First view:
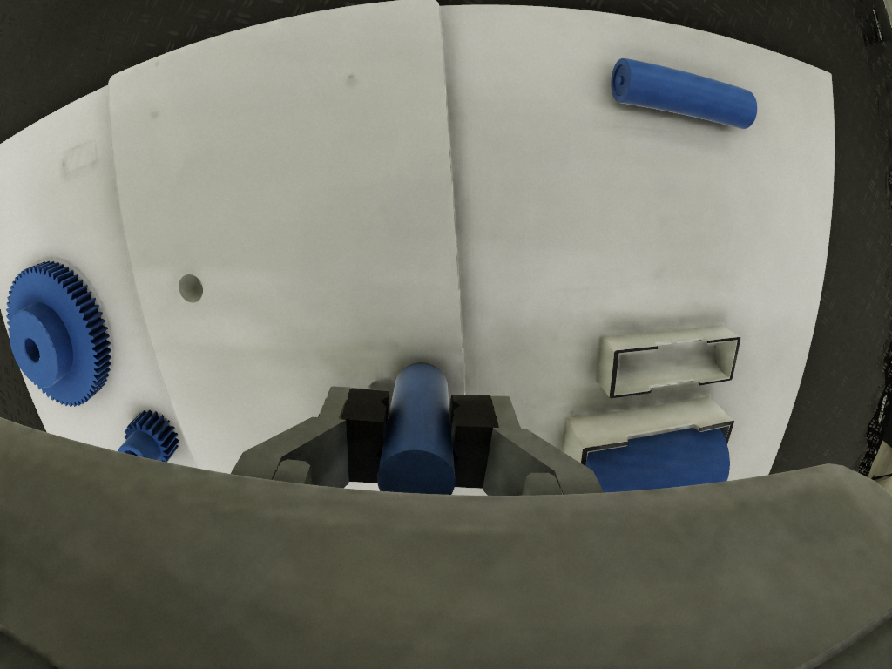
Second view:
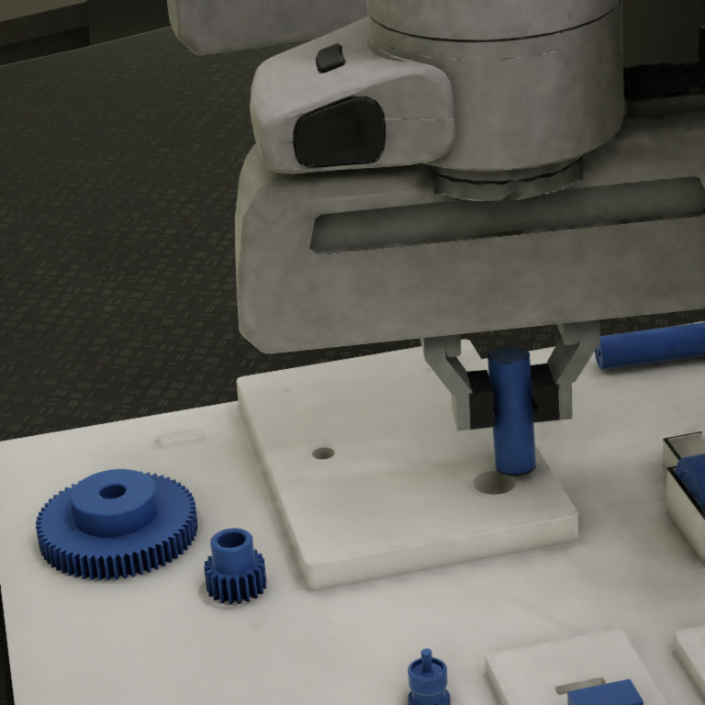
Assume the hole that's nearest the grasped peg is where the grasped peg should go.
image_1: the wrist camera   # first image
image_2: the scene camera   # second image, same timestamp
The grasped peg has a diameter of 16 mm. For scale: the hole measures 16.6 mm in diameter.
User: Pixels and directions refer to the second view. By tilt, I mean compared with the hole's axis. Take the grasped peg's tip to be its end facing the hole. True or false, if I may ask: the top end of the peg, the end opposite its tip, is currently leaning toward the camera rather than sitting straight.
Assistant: False

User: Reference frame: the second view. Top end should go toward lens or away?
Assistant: toward

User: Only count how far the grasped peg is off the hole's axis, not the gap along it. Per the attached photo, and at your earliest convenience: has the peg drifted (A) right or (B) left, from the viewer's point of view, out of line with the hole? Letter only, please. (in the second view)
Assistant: A

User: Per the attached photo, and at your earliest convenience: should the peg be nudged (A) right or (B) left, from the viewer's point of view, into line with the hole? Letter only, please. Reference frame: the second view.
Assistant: B

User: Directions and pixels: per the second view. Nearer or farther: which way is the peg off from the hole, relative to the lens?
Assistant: Farther

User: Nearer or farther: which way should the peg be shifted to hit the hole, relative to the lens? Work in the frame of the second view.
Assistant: Nearer

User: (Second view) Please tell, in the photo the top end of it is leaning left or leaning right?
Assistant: left
